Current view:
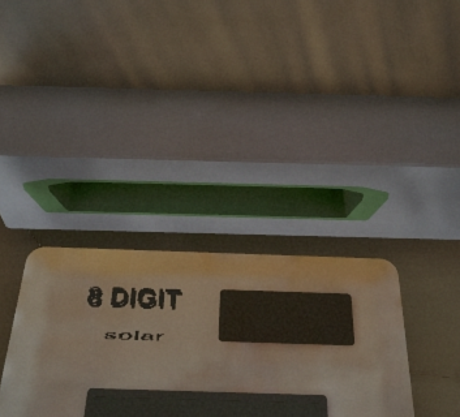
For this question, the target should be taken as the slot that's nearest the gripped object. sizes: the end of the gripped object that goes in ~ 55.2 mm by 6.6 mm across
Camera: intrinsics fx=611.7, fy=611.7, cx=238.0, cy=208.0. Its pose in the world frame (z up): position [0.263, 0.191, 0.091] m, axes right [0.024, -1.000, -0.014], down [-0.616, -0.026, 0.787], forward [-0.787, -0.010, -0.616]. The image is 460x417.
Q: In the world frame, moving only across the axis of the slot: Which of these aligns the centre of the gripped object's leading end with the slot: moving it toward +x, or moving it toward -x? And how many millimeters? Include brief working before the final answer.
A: Move to the right ≈ -1.7 mm, along [-0.04, -1.00, 0.00]
Move further from the camera ≈ 10.4 mm, along [-1.00, 0.04, 0.00]
x: -1.7 × -0.04 + 10.4 × -1.0 = -10.3 mm
So: -x, 10.3 mm

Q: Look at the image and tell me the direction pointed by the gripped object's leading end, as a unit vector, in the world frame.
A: [0.16, 0.00, -0.99]

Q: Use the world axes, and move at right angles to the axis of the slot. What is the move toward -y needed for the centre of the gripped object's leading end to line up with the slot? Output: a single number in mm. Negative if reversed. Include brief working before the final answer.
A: Move to the right ≈ -1.7 mm, along [-0.04, -1.00, 0.00]
Move further from the camera ≈ 10.4 mm, along [-1.00, 0.04, 0.00]
y: -1.7 × -1.0 + 10.4 × 0.04 = 2.1 mm
So: -2.1

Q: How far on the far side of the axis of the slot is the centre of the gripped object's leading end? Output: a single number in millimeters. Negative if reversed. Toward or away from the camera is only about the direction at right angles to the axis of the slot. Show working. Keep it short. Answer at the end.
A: Leading end at (213, 256), slot at (206, 200)
Gap along the axis ≈ 19.3 mm
Pushed straight in, it lands at (218, 162)
Its miss has a component of 37.8 px nearer to the camera
Scale that way ≈ 3.64 px/mm
Offset = 37.8 / 3.64 = 10.4 mm
So: -10.4

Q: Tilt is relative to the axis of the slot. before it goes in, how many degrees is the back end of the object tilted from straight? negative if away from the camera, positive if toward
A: -9°

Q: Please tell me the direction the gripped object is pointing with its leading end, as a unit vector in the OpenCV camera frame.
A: [0.02, -0.87, 0.48]

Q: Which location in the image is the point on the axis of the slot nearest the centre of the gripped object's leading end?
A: (201, 291)

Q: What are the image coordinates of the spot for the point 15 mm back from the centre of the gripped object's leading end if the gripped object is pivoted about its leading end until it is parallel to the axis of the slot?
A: (209, 348)
